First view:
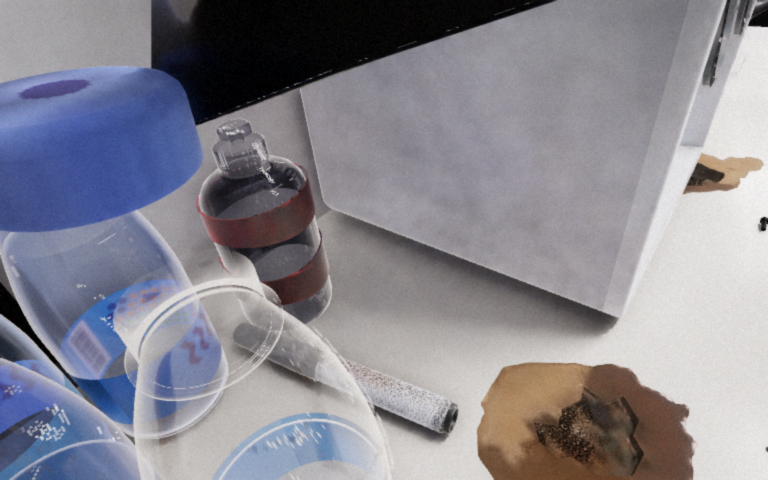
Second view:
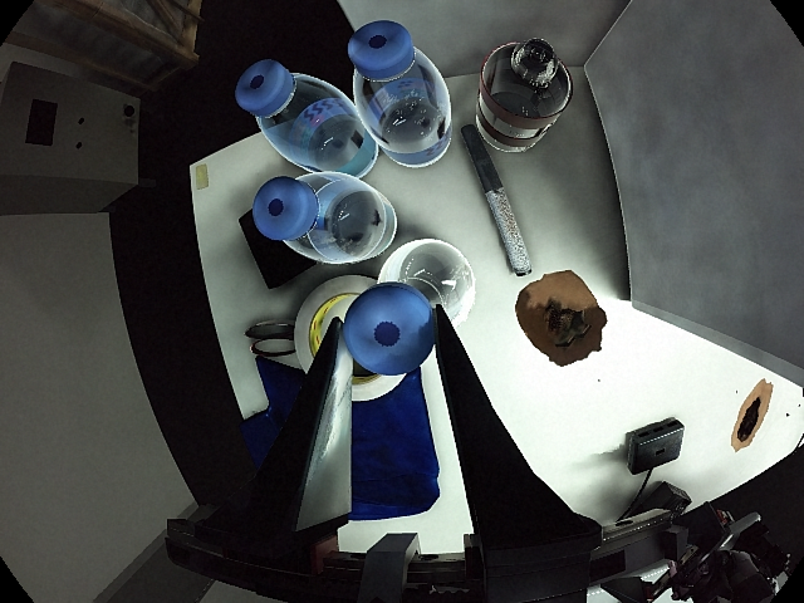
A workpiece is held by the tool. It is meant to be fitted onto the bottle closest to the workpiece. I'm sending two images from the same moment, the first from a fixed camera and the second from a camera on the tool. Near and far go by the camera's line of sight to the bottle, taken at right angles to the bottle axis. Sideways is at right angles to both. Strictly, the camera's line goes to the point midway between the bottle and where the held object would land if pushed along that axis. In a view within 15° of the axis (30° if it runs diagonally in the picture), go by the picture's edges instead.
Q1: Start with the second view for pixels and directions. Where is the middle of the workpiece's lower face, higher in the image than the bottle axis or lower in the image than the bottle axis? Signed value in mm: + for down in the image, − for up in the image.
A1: 0
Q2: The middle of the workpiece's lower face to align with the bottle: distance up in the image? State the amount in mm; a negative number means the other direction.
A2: 0
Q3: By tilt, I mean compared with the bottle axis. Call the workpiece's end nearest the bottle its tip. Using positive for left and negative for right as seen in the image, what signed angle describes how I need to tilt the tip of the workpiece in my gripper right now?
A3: -3.7°
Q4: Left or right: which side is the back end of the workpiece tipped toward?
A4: Right
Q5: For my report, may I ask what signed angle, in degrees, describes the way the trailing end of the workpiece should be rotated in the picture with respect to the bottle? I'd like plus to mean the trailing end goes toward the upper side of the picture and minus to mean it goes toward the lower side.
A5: +2.0°
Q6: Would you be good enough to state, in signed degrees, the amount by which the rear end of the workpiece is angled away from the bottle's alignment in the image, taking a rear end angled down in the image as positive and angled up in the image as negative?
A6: +2.0°
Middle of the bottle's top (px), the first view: [205, 328]
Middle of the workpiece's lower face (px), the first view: [97, 175]
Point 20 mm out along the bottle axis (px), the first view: [168, 255]
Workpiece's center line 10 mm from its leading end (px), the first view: [67, 111]
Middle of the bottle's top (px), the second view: [415, 304]
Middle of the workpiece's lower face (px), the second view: [392, 324]
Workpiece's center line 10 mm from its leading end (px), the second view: [388, 332]
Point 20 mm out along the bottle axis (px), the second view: [409, 313]
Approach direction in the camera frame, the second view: [0.16, -0.17, 0.97]
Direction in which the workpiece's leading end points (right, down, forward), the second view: [0.10, -0.20, 0.97]
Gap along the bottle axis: 38 mm
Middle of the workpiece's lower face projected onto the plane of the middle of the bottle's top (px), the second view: [407, 305]
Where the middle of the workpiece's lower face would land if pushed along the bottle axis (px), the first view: [189, 340]
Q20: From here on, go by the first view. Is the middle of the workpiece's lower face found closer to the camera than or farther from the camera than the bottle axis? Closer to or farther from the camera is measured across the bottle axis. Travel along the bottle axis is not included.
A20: Closer
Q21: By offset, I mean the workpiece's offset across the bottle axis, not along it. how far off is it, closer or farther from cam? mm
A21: closer, 1 mm
